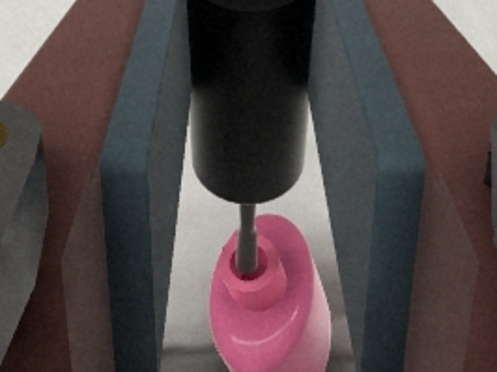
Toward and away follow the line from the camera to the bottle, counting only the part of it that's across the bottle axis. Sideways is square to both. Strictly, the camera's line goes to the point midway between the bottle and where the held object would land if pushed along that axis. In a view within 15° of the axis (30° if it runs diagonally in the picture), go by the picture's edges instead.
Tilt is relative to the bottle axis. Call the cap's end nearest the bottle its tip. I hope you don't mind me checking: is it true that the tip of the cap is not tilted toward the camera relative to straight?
No
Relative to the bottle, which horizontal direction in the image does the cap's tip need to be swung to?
Right
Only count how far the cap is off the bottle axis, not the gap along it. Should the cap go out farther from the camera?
Yes
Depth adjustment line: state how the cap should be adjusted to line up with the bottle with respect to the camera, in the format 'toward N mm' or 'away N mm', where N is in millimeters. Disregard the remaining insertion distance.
away 1.5 mm
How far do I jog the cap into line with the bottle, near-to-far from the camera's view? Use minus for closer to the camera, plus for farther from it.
+1.5 mm
